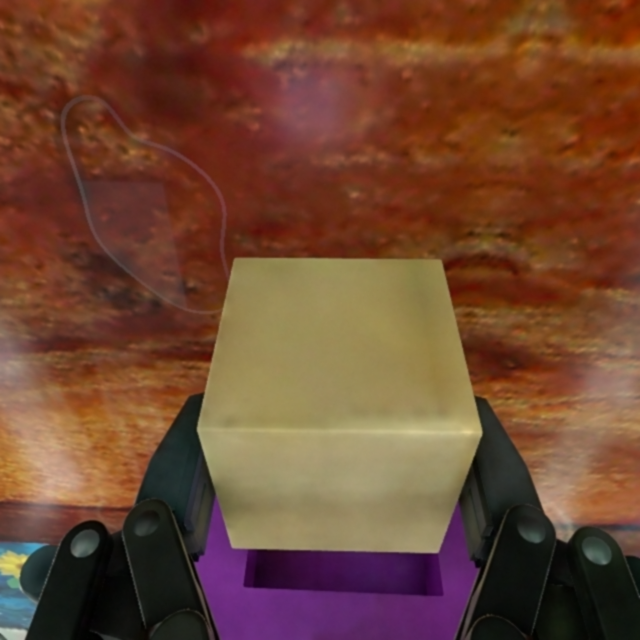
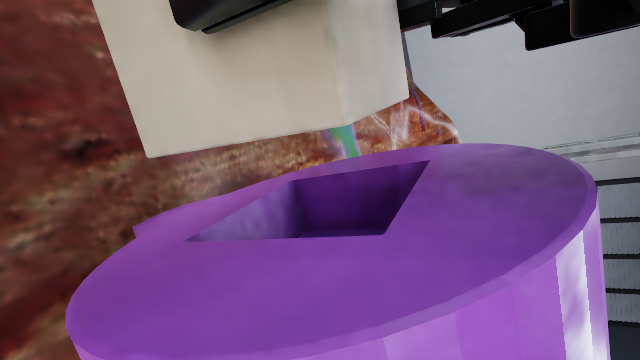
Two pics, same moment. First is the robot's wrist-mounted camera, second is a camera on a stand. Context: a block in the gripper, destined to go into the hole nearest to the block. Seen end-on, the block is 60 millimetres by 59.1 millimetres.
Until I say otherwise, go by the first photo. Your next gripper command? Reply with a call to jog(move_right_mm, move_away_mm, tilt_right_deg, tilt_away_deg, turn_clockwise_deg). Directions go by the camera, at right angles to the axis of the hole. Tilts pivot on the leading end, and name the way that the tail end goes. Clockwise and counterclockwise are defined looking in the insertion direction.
jog(3.9, 0.3, 1, 3, 1)
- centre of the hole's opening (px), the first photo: (342, 500)
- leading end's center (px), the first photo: (334, 460)
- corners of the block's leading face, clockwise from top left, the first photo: (253, 387), (416, 390), (438, 554), (230, 549)
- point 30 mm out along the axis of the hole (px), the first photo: (347, 451)
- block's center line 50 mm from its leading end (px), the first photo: (337, 358)
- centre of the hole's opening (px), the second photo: (319, 196)
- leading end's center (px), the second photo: (294, 125)
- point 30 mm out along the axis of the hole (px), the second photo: (295, 106)
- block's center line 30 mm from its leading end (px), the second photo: (270, 20)
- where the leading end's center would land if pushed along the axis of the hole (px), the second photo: (314, 200)
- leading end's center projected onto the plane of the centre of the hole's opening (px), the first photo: (332, 500)
